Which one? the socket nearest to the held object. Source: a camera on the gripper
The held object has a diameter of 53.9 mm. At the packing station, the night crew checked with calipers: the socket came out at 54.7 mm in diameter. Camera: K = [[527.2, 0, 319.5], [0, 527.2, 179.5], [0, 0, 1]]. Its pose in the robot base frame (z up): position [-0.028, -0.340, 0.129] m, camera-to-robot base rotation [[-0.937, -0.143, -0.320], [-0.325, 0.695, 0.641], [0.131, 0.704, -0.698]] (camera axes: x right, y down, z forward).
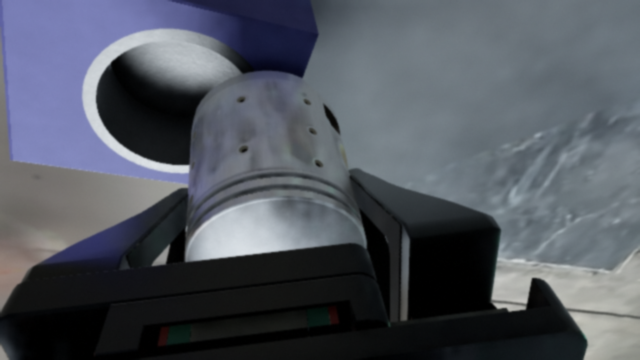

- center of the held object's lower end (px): [265, 132]
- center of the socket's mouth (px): [178, 109]
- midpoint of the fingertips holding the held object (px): [272, 193]
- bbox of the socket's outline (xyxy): [96, 40, 255, 165]
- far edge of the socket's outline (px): [182, 165]
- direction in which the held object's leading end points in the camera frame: [-0.13, -0.71, 0.69]
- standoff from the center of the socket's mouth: 2.9 mm
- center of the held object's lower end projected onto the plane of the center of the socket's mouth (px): [265, 127]
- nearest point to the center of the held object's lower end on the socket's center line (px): [177, 114]
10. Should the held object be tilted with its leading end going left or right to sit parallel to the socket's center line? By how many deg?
0°
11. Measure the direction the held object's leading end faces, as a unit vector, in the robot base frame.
[0.00, 0.00, -1.00]
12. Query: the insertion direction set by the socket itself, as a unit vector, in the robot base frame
[0.00, 0.00, -1.00]
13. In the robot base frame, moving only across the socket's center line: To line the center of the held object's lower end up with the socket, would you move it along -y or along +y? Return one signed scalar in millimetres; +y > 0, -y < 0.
-0.9
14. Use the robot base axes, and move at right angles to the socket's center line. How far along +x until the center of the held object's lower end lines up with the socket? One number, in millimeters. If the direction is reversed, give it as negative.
+32.4
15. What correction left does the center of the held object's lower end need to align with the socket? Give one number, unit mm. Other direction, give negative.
+31.5
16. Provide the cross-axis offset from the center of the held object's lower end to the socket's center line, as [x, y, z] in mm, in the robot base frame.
[32.4, -0.9, 0.0]
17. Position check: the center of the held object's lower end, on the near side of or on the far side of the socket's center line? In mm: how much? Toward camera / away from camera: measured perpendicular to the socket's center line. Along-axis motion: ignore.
far side, 7.6 mm
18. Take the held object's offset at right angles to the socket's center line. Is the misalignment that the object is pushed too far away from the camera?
Yes
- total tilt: 0°
